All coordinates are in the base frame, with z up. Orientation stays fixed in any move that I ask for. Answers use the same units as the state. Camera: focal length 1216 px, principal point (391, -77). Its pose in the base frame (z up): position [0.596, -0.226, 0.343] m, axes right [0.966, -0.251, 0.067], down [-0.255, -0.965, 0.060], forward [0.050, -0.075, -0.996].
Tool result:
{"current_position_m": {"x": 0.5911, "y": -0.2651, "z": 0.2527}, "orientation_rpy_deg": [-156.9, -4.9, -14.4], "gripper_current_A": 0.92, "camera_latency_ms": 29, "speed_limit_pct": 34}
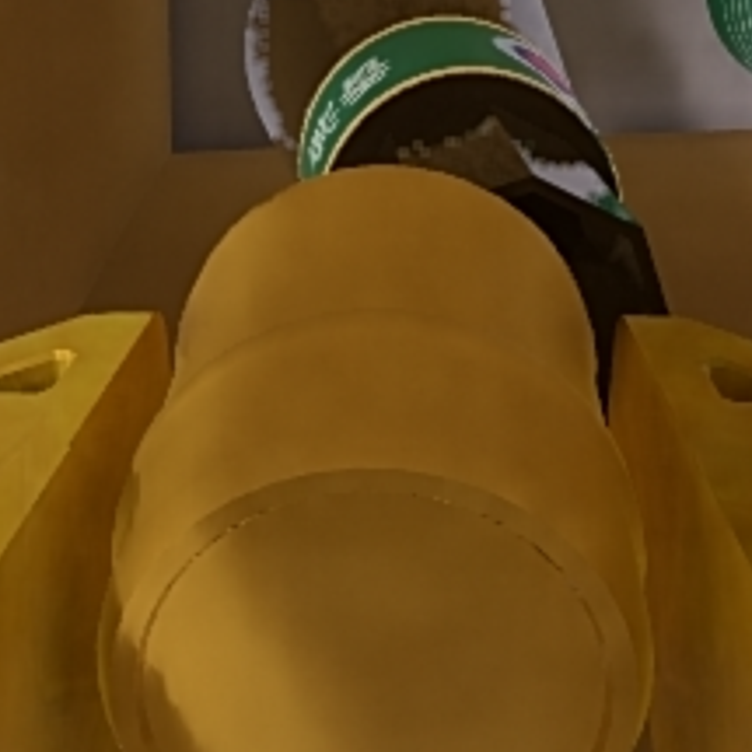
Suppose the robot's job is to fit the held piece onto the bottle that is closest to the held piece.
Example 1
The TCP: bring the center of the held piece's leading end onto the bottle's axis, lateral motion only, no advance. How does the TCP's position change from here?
{"x": 0.0112, "y": -0.0035, "z": 0.0000}
